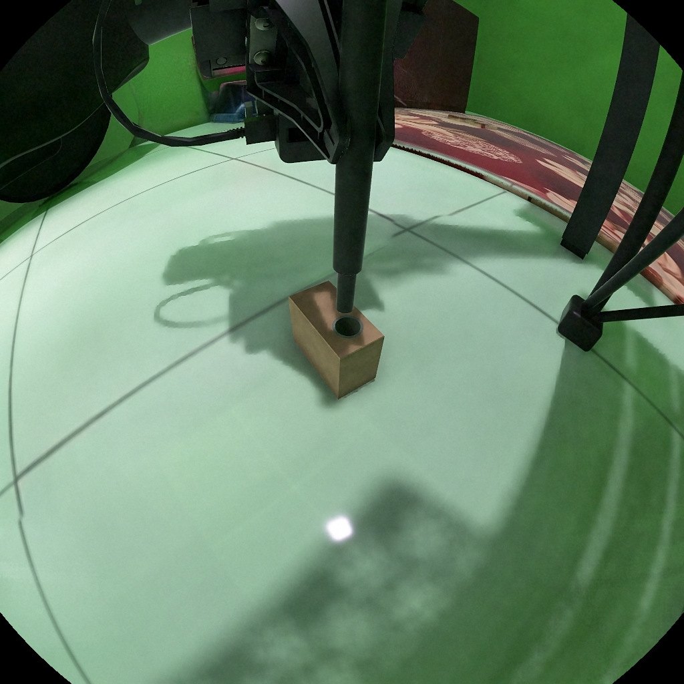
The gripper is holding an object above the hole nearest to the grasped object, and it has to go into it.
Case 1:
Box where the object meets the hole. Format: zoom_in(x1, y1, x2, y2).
zoom_in(280, 220, 420, 360)
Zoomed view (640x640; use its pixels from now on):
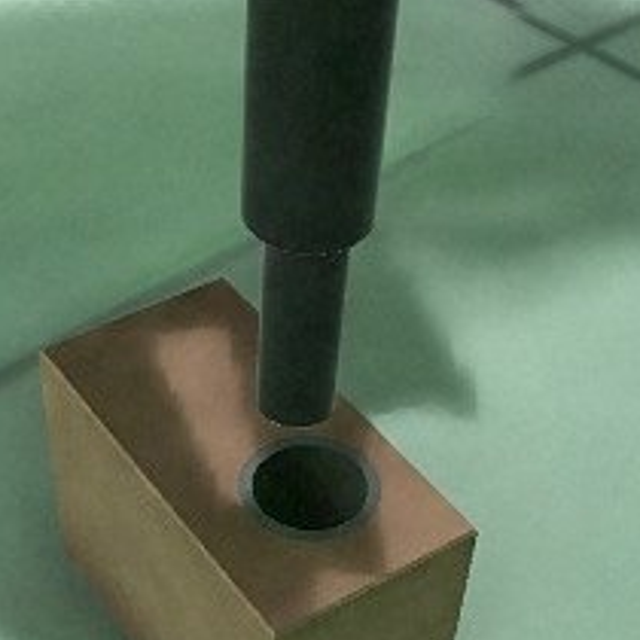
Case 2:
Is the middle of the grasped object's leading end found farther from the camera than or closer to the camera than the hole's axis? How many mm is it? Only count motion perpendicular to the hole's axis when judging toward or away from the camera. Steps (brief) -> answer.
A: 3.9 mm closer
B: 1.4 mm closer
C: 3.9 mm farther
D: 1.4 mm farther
Leading end at (295, 405), hole at (309, 486)
Gap along the axis ≈ 15.6 mm
Pushed straight in, it lands at (289, 512)
Its miss has a component of 27.0 px closer to the camera
Scale that way ≈ 6.91 px/mm
Offset = 27.0 / 6.91 = 3.9 mm
Final answer: A
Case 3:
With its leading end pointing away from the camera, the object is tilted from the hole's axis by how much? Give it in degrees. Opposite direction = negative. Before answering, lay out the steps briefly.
Leading end at (295, 405)
30 mm back along its center line: (313, 146)
If it were straight, that would be at (309, 145)
The difference has a component of 0.7 px closer to the camera
At about 6.44 px/mm, that's 0.7 / 6.44 = 0.1 mm
Its rear end leans asin(0.1 / 30) = 0° that way
Final answer: 0
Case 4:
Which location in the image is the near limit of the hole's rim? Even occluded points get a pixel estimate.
(307, 530)
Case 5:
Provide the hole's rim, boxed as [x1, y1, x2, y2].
[252, 445, 367, 530]
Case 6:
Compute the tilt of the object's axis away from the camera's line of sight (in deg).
46
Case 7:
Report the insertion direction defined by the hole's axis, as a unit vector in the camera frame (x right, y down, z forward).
[-0.03, 0.64, 0.77]
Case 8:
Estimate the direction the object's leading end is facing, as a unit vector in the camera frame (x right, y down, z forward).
[-0.04, 0.64, 0.77]
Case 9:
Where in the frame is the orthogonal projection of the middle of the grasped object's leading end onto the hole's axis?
(317, 379)
